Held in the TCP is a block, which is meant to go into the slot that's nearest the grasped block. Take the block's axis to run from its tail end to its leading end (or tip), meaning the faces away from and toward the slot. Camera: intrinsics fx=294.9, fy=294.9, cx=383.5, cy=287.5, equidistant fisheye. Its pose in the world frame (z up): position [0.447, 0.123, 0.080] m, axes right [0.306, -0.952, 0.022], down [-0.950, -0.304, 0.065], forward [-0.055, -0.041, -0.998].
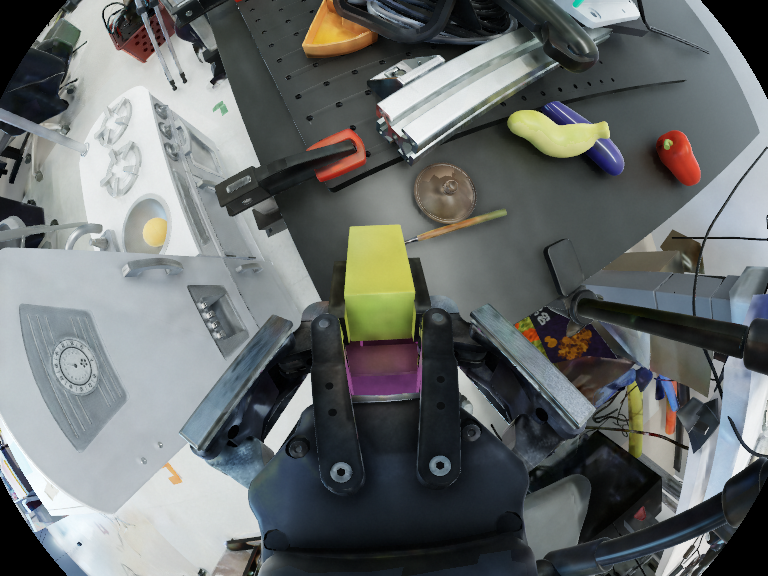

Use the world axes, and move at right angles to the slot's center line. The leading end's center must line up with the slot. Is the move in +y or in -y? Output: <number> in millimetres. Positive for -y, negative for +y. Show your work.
Move right ≈ 4.9 mm, along [0.33, -0.94, 0.02]
Move away from the camera ≈ 0.5 mm, along [0.49, 0.16, -0.86]
y: 4.9 × -0.94 + 0.5 × 0.16 = -4.5 mm
=> 4.5
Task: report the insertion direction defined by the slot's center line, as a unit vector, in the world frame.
[-0.81, -0.29, -0.51]
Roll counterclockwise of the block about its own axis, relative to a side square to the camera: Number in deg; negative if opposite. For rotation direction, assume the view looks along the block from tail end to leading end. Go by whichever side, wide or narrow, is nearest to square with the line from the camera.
1
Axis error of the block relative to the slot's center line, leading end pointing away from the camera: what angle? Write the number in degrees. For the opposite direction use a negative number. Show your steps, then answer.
If it were straight, the block would be seen about 53° from end-on
It's seen about 48° from end-on
Its tail end leans 53 - 48 = 5° towards the camera, so its leading end points away from the camera
=> 5
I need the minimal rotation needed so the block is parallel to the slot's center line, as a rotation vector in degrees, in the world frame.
[-2, 4, 0]
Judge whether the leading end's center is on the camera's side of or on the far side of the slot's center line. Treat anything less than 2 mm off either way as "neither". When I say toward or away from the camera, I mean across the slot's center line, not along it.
neither
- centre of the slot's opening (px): x=387, y=305
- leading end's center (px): x=378, y=298
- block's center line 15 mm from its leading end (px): x=377, y=277
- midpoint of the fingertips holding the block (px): x=377, y=274
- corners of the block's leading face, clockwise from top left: x=353, y=267, x=399, y=265, x=412, y=339, x=350, y=342
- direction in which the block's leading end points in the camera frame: [0.01, 0.77, 0.64]
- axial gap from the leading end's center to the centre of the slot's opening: 5.5 mm
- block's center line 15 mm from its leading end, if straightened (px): x=377, y=275
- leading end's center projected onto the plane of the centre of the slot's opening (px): x=378, y=306
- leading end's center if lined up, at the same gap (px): x=387, y=297
